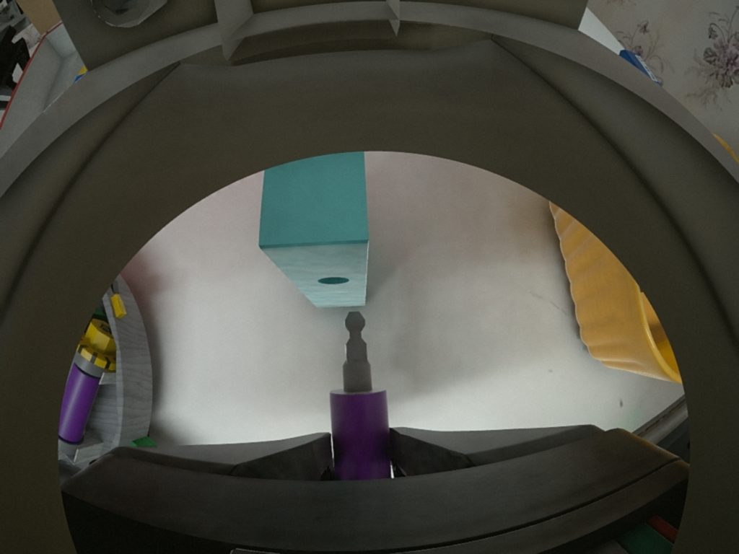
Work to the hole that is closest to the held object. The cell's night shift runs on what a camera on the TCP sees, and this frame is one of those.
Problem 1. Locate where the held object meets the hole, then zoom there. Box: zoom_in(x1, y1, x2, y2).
zoom_in(280, 210, 470, 400)
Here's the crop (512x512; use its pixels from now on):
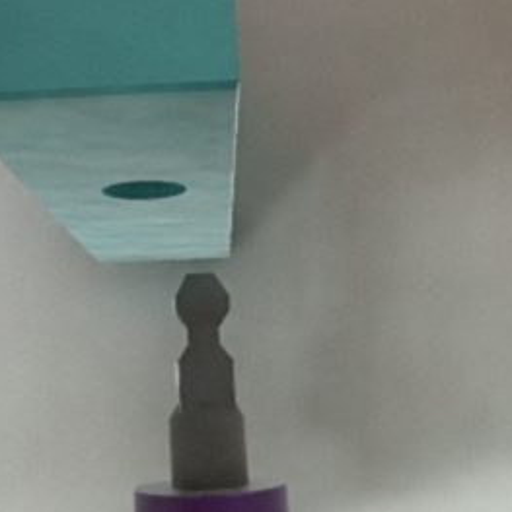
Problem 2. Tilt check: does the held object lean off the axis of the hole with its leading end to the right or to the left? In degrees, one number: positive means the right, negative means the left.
0
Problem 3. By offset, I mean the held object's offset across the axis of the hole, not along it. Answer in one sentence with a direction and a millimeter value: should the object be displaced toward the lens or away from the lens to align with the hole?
It should be displaced 3.8 mm away from the lens.
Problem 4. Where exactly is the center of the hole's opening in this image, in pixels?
(144, 190)
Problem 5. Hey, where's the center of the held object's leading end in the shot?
(199, 273)
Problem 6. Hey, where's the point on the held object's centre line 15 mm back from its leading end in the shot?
(205, 400)
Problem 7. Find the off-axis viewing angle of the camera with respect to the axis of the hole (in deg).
77
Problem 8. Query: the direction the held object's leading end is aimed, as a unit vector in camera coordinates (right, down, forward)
[-0.05, -0.97, 0.23]
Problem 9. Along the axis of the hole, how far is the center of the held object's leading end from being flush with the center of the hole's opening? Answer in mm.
11.1 mm
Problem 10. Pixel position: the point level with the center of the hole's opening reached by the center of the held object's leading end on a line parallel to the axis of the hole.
(195, 182)
